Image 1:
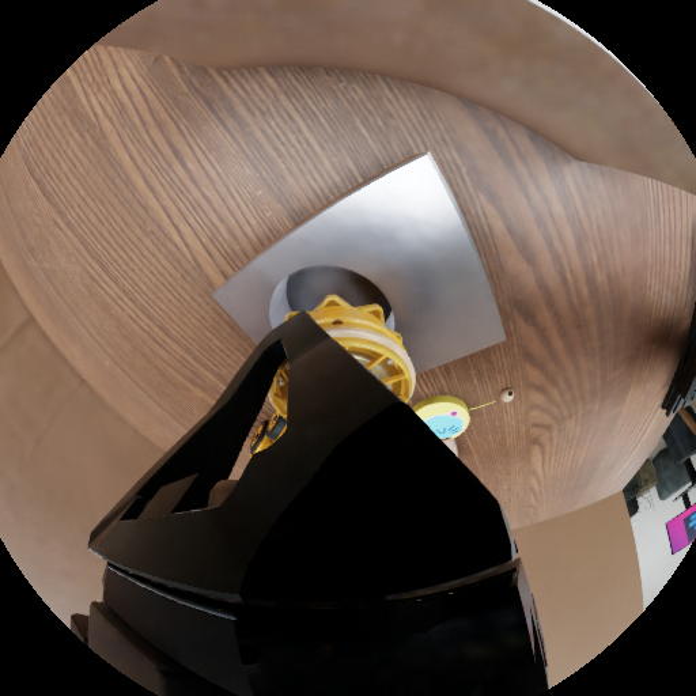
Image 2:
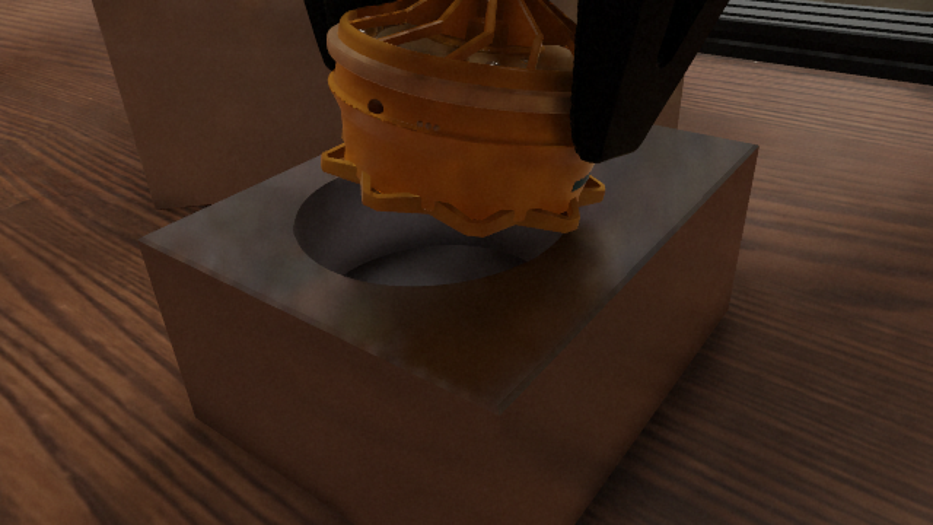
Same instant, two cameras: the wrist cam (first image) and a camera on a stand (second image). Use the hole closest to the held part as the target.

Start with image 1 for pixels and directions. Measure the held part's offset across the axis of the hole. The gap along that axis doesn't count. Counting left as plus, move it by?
6.0 mm
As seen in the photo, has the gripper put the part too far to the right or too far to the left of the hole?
It has put it too far to the right.
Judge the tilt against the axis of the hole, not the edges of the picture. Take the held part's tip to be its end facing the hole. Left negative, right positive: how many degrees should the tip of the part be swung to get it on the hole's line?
10.6°
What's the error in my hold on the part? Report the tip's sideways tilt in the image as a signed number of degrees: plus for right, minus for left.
-10.6°
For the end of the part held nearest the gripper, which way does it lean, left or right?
right
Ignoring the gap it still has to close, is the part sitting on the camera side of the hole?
No
